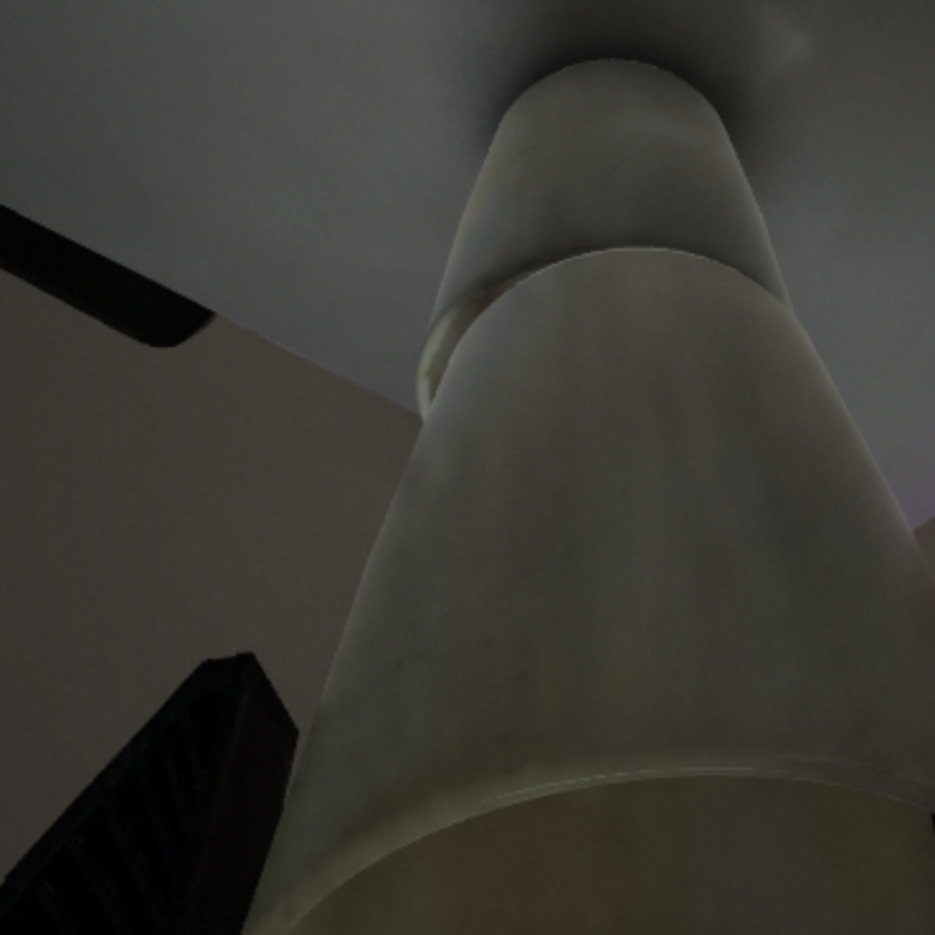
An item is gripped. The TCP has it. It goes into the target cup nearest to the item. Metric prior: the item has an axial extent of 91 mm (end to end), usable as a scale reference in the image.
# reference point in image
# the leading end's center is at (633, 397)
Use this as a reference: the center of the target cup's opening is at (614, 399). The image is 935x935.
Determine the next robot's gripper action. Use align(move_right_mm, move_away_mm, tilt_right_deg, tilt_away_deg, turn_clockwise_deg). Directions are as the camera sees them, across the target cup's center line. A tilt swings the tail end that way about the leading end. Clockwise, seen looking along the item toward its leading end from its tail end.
align(-3.6, 19.3, -1, 8, 0)
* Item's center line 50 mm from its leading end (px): (646, 646)
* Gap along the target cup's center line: 17.3 mm
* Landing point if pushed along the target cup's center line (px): (631, 330)
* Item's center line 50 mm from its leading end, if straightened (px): (642, 678)
